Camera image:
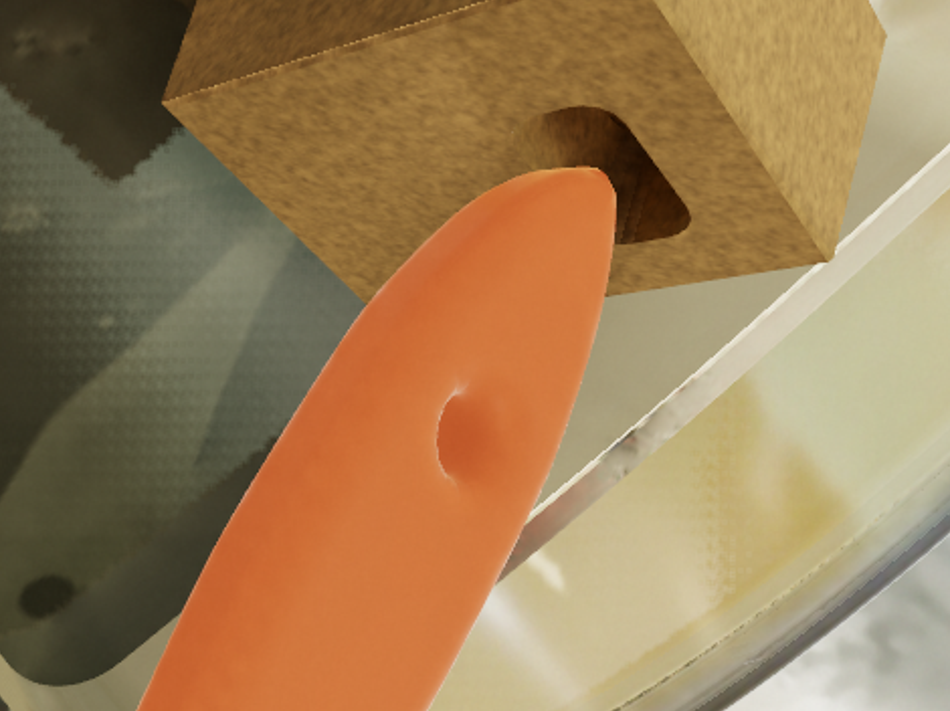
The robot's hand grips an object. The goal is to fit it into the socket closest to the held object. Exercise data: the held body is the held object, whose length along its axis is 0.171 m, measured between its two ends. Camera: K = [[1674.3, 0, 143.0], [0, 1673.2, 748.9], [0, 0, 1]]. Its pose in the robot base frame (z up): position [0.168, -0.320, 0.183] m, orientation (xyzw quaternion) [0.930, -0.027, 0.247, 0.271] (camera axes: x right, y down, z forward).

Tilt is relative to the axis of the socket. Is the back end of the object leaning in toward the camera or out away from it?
toward
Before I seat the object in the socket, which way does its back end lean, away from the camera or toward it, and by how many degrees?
Toward the camera, by 2 degrees.
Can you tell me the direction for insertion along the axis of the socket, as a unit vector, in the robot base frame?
[0.53, 0.70, -0.48]
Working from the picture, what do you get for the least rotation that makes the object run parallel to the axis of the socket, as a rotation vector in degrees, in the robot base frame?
[-4, 8, 8]
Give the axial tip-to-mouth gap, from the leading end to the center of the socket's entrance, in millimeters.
2.6 mm
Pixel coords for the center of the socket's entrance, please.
(602, 179)
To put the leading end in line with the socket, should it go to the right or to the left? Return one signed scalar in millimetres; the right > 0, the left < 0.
1.7
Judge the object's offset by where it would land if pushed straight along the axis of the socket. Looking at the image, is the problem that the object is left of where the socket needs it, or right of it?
It's left of it.
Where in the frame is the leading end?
(580, 179)
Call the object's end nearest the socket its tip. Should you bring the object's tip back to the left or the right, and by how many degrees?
The left, 12°
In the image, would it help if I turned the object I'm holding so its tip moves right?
No
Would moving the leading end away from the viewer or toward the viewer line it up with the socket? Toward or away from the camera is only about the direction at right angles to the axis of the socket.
away
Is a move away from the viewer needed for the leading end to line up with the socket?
yes
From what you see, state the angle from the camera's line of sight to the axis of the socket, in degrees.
55°
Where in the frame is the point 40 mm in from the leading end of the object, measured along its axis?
(352, 582)
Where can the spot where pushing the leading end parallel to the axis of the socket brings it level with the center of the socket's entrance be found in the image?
(587, 152)
